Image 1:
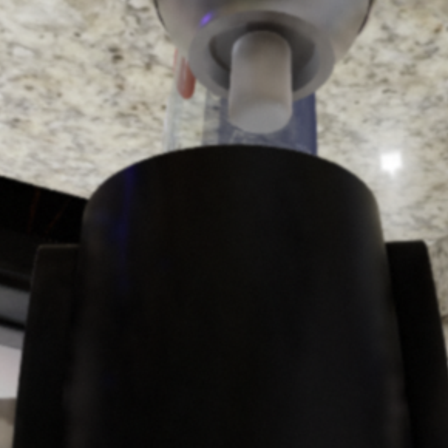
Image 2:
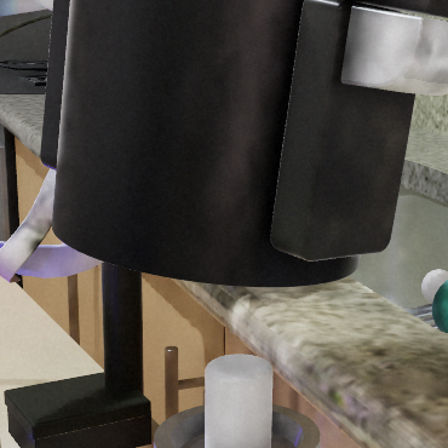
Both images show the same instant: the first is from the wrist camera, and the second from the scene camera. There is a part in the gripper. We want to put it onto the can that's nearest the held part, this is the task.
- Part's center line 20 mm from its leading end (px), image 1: (233, 341)
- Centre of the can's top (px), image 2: (239, 363)
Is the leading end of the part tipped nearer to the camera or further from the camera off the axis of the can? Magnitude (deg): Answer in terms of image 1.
Further, 5°
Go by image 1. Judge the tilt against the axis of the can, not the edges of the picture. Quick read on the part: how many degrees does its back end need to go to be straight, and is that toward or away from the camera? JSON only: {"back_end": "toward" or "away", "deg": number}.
{"back_end": "away", "deg": 5}
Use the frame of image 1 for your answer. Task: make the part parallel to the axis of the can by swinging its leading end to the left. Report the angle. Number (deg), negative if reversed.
-4
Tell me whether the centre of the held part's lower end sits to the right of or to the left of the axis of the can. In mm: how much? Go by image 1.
Left, 4 mm
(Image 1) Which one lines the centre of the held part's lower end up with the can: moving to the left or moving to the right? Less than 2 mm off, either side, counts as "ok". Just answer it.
Right
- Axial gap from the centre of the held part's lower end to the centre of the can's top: 22 mm
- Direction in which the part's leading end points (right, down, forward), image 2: [-0.18, 0.95, 0.25]
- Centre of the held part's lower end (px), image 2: (211, 242)
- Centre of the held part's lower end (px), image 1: (231, 232)
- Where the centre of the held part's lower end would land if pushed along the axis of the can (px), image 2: (210, 361)
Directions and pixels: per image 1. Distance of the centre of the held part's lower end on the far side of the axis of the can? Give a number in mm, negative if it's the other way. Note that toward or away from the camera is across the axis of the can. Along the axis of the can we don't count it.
3
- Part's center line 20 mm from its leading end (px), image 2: (225, 127)
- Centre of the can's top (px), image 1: (259, 119)
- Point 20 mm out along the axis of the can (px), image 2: (240, 256)
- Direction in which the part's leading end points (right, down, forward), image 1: [-0.01, -0.76, 0.65]
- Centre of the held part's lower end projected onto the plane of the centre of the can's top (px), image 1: (237, 126)
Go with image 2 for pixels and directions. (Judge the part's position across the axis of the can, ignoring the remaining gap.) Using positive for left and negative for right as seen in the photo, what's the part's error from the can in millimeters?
+5 mm
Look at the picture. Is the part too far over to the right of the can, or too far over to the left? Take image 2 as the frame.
left
